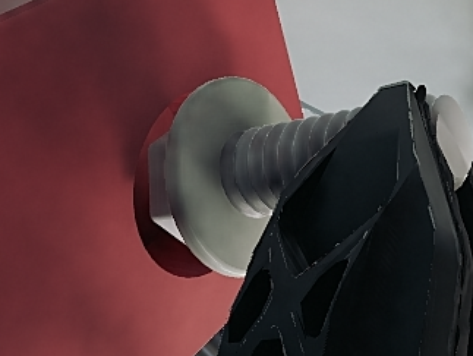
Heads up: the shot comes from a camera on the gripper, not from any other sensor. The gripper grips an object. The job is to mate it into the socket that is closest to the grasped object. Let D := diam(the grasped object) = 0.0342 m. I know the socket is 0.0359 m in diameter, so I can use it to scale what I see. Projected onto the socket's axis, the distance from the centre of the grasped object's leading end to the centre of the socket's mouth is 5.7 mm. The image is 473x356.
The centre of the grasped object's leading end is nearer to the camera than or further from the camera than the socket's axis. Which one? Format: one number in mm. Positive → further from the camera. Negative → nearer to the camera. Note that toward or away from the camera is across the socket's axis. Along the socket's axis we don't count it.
-10.0
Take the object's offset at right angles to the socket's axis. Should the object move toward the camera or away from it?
away
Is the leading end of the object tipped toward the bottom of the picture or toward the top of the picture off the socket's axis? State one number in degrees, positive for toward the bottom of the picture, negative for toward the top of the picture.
11.7
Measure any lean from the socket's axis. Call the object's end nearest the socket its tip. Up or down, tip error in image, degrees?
Down 11.7°
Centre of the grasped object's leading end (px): (190, 183)
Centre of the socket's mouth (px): (204, 181)
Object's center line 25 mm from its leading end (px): (301, 165)
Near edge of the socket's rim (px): (135, 173)
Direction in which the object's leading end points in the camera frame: [-0.85, 0.20, 0.49]
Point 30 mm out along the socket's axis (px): (333, 196)
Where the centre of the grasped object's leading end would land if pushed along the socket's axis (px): (166, 180)
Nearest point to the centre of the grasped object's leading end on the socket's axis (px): (227, 184)
